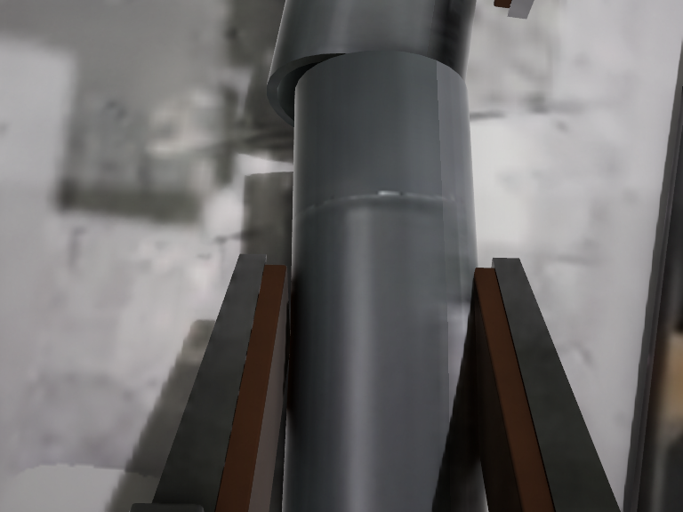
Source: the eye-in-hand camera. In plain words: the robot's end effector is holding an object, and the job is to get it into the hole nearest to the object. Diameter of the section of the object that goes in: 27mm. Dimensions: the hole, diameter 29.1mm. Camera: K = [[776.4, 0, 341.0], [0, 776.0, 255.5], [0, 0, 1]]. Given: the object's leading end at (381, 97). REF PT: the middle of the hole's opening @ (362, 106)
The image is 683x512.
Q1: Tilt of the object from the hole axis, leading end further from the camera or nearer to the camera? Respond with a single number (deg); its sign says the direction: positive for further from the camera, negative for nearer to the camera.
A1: 1

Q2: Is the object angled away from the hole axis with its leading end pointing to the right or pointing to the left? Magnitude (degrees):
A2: left, 8°

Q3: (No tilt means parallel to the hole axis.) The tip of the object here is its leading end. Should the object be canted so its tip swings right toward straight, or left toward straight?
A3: Right

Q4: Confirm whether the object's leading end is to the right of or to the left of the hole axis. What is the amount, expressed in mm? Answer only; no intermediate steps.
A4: right, 2.7 mm

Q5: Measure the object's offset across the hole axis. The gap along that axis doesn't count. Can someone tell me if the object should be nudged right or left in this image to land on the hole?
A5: It should be nudged left.

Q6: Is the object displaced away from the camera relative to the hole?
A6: No

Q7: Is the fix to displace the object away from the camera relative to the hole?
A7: Yes

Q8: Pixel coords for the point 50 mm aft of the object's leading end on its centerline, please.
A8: (376, 423)

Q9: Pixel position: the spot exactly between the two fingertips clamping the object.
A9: (377, 306)

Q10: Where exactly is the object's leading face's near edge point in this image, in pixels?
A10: (390, 49)

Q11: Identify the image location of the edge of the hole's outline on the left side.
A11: (276, 91)

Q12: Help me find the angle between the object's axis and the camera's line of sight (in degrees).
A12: 61°

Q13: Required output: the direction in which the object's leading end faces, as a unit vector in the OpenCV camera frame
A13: [0.03, -0.95, 0.31]

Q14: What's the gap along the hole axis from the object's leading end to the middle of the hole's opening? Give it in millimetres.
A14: 2.8 mm
